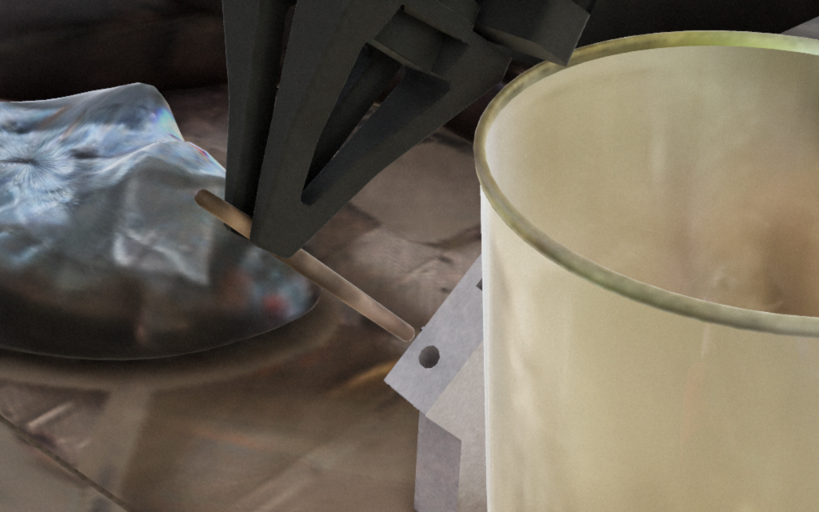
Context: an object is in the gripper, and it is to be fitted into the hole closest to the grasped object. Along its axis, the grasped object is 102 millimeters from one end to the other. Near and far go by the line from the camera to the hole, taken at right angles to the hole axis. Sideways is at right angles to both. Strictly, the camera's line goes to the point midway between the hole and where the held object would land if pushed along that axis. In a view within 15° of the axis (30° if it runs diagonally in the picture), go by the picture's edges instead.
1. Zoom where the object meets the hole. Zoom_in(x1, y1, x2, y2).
zoom_in(350, 270, 480, 400)
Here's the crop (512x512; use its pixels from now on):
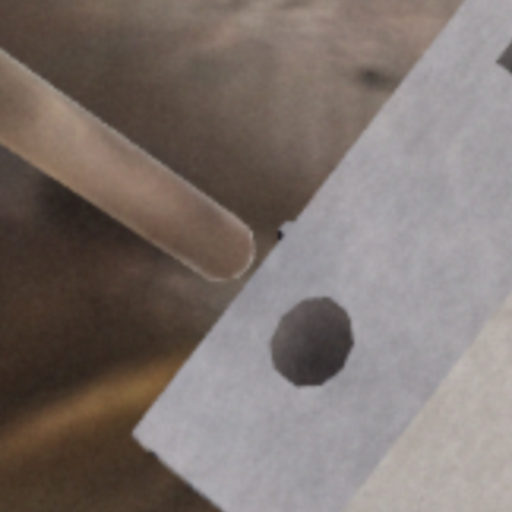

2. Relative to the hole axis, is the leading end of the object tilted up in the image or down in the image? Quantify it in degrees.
up, 1°

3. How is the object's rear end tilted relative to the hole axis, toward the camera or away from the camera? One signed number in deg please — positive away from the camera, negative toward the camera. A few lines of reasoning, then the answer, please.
If it were straight, the object would be seen about 38° from end-on
It's seen about 38° from end-on
Its rear end leans 38 - 38 = 0°
Final answer: 0

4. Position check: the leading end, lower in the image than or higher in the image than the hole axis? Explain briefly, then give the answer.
Leading end at (238, 259), hole at (312, 342)
Gap along the axis ≈ 12.2 mm
Pushed straight in, it lands at (321, 318)
Its miss has a component of 24.9 px up in the image
Scale that way ≈ 13.68 px/mm
Offset = 24.9 / 13.68 = 1.8 mm
Final answer: higher
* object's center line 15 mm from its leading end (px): (128, 186)
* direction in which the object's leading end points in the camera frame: [0.52, 0.37, 0.77]
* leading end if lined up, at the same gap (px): (228, 283)
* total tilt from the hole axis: 1°
